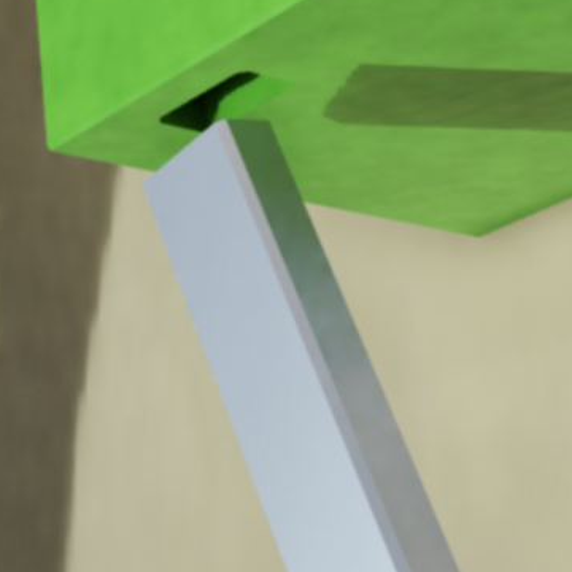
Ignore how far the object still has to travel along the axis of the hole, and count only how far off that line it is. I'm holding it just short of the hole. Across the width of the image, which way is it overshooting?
To the left.
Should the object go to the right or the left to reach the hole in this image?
The right
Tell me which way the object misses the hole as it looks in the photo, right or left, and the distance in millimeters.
Left, 3 millimeters
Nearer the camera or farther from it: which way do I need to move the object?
Farther from it.
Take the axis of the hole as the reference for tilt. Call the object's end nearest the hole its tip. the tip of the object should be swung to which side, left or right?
right
